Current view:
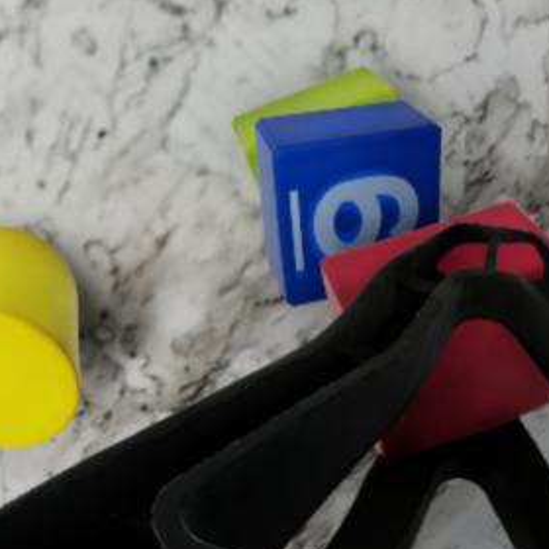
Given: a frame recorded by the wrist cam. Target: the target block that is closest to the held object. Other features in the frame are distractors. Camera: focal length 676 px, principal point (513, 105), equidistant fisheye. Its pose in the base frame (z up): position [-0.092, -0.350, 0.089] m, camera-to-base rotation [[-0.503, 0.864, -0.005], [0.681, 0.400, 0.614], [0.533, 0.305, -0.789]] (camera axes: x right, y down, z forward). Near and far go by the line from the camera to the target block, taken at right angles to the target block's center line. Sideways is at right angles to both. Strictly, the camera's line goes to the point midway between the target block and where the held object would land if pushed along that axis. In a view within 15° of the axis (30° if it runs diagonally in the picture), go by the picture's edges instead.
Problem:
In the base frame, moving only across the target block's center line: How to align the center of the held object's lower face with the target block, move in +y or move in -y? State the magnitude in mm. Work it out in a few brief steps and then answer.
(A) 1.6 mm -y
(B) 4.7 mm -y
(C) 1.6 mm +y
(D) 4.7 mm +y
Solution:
Move right ≈ 0.9 mm, along [-0.90, 0.44, 0.00]
Move away from the camera ≈ -5.7 mm, along [0.44, 0.90, 0.00]
y: 0.9 × 0.44 + -5.7 × 0.9 = -4.7 mm
So: B

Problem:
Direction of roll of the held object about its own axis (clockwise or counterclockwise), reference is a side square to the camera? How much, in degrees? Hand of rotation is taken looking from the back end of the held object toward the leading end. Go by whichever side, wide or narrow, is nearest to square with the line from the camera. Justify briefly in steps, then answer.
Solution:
Across its leading end, its midline runs from (335, 337) to (512, 275)
Square to the camera, that would run from (346, 358) to (507, 252)
So it's rolled about 20° clockwise
So: 20 degrees clockwise

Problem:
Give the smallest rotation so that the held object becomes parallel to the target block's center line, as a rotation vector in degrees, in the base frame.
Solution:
[1, -5, 0]

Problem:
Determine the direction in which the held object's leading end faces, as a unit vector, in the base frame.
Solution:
[-0.09, -0.02, -1.00]

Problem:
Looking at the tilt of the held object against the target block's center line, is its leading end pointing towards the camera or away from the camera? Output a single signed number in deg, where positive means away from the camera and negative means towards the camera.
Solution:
-4

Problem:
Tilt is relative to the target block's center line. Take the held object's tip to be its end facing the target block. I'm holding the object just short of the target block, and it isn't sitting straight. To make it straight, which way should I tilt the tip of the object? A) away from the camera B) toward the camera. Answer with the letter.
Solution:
A

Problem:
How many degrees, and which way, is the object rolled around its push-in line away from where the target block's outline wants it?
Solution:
7° counterclockwise.

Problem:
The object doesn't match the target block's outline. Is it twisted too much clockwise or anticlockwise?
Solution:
anticlockwise

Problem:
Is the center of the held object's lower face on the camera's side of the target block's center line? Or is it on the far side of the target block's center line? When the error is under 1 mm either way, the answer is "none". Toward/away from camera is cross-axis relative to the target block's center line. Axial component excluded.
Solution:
Far side

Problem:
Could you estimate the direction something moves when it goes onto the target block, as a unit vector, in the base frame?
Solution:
[0.00, 0.00, -1.00]

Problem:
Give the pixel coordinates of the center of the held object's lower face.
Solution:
(427, 306)

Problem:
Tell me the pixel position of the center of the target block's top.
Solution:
(364, 219)

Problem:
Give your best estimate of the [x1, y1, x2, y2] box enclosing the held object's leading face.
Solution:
[317, 196, 512, 401]

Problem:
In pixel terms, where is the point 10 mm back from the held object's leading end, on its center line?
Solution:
(456, 348)

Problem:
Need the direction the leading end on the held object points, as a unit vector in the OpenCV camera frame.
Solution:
[-0.50, -0.39, 0.77]

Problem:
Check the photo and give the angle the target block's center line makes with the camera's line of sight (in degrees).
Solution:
34

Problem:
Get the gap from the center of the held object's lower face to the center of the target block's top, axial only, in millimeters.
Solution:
20.2

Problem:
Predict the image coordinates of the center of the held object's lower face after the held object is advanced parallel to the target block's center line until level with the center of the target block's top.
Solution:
(376, 243)

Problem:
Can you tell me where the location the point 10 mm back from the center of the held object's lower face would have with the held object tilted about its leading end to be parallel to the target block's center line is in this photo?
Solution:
(459, 343)
